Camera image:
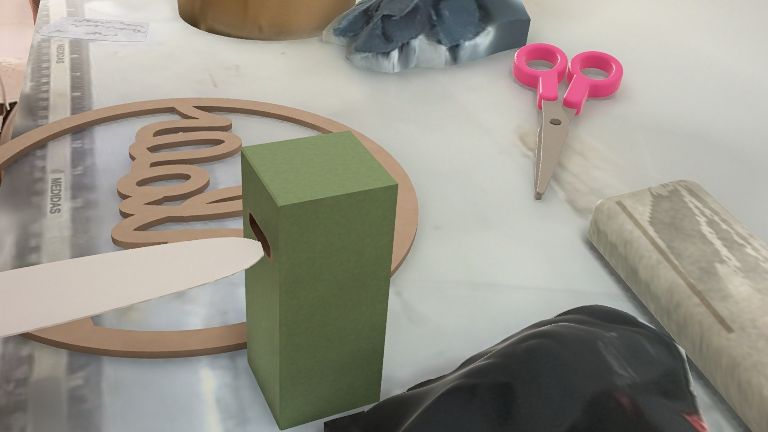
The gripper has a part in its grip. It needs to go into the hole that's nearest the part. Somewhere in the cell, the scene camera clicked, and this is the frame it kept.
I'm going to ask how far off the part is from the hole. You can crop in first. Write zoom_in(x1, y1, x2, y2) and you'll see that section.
zoom_in(60, 110, 350, 400)
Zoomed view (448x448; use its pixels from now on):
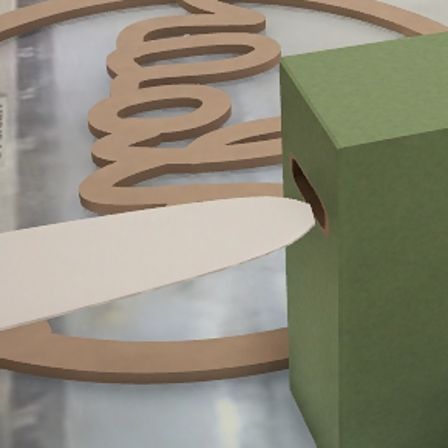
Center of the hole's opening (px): (308, 193)
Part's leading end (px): (312, 214)
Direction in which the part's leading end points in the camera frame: [0.95, -0.20, 0.25]
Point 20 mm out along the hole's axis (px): (191, 216)
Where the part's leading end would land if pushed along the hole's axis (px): (329, 210)
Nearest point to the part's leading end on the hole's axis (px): (292, 196)
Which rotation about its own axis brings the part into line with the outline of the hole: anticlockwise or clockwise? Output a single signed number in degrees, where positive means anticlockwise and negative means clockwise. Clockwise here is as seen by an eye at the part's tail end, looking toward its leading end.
13
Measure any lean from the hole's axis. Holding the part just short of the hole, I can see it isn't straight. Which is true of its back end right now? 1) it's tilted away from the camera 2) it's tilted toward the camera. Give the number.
1
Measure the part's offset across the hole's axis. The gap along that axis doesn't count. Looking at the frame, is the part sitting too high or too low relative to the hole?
Too low
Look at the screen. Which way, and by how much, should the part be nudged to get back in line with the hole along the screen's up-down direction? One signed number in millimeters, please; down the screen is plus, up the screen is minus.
-3.6 mm
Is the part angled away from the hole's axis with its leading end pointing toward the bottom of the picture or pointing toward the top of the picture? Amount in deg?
1 degree up
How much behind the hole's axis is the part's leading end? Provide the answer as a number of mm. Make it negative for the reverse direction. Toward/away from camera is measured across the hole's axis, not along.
-11.2
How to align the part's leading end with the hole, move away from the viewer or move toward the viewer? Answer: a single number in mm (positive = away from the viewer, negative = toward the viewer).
11.2
